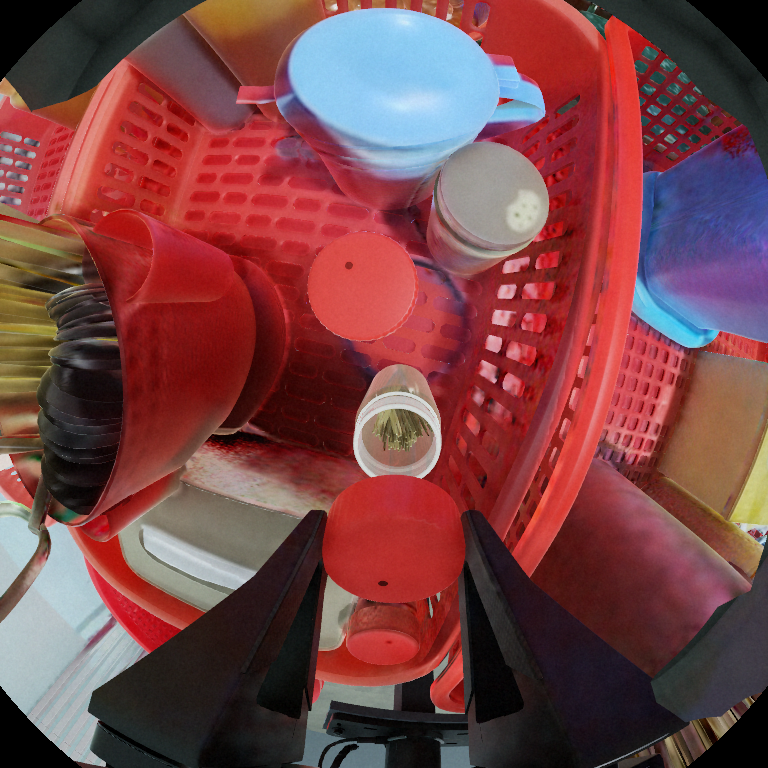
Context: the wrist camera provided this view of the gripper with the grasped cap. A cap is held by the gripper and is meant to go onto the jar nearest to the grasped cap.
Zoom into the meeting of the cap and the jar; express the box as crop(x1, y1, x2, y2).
crop(240, 420, 520, 700)
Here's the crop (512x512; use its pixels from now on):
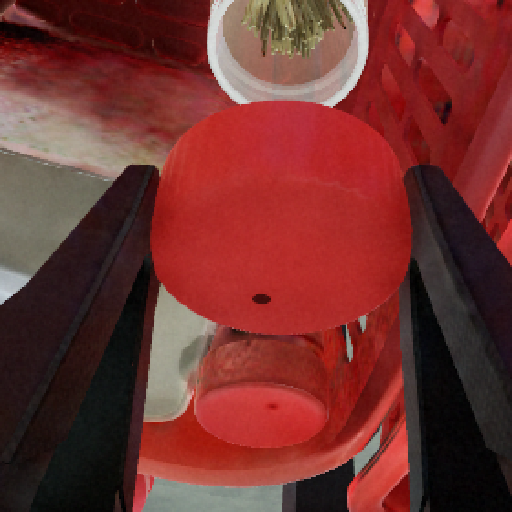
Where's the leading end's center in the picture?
(281, 196)
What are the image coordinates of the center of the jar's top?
(287, 49)
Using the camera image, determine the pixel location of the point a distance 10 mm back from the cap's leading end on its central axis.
(281, 237)
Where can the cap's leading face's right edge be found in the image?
(402, 197)
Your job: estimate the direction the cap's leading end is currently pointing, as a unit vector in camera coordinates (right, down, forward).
[0.04, -0.34, 0.94]
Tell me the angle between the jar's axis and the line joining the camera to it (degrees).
21
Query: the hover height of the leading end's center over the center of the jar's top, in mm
32
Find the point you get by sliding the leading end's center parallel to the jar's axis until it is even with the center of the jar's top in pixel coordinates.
(285, 114)
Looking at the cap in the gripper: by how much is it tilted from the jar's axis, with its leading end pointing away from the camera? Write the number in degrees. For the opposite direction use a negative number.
-9
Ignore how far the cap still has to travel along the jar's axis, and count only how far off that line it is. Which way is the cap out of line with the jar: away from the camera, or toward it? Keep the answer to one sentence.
It is out of line away from the camera.
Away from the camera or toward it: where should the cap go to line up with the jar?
Toward it
